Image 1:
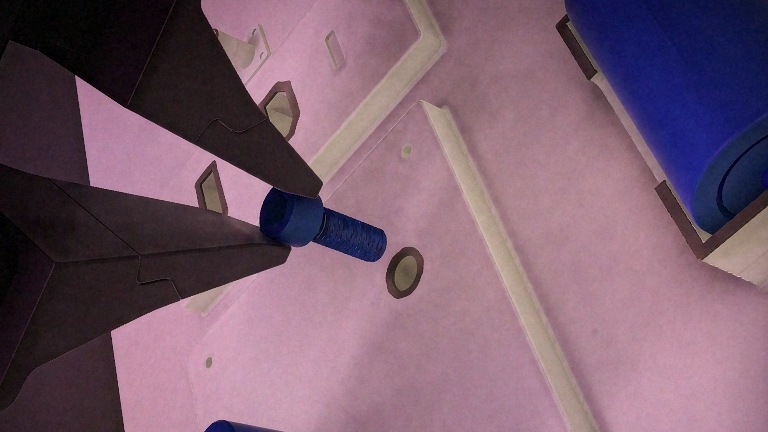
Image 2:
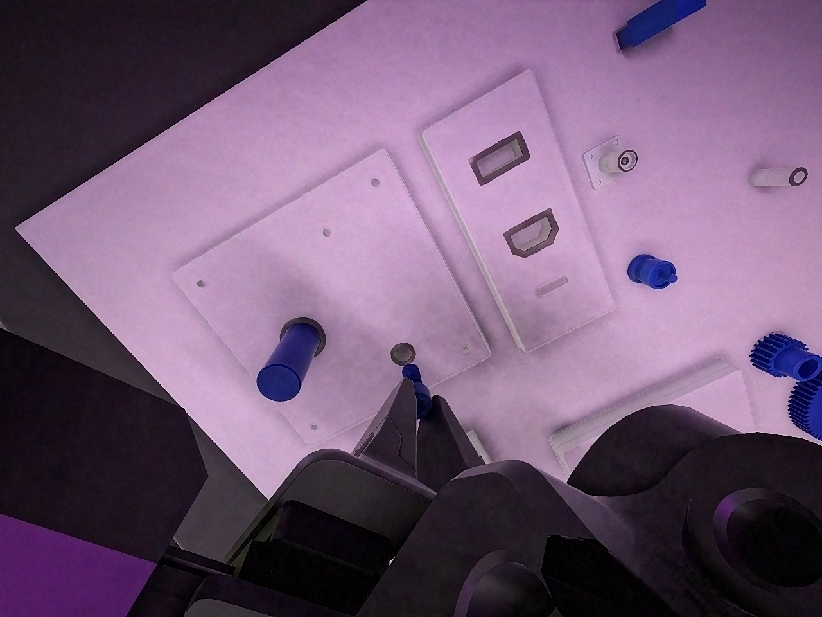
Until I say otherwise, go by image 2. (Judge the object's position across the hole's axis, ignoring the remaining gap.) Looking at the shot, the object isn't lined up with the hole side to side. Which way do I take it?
Left
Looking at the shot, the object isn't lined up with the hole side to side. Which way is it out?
Right
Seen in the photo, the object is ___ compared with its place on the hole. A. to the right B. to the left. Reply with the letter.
A
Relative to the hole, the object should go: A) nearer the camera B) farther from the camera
A
